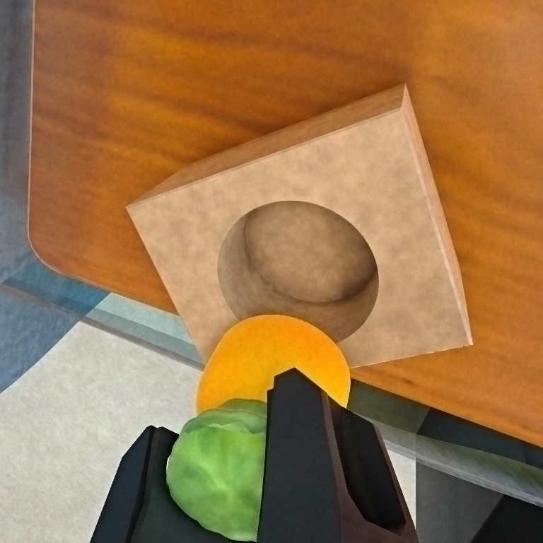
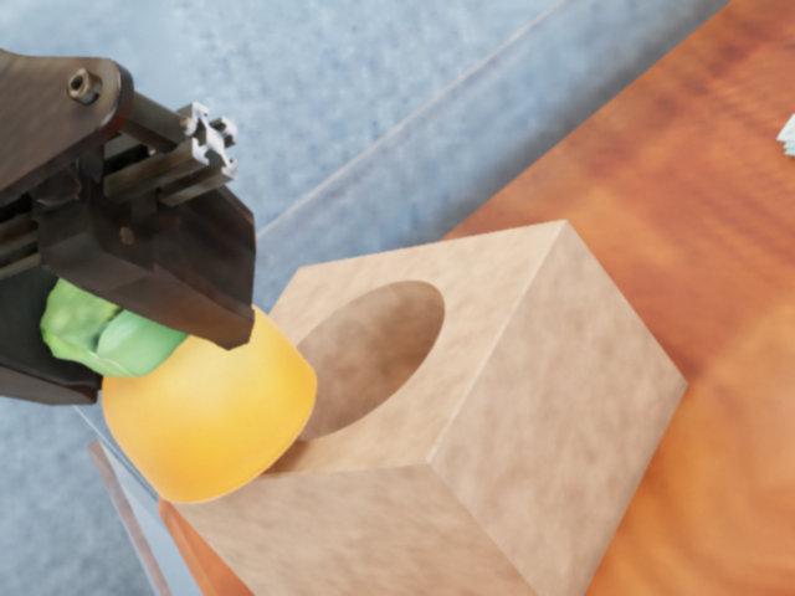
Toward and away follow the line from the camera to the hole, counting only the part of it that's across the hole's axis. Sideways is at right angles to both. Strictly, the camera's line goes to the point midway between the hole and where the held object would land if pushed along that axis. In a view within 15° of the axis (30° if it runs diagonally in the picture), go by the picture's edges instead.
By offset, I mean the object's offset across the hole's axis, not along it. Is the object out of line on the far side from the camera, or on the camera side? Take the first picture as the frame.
On the far side from the camera, 25 mm.
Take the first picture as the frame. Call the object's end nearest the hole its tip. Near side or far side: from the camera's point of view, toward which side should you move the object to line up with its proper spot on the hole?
Near side
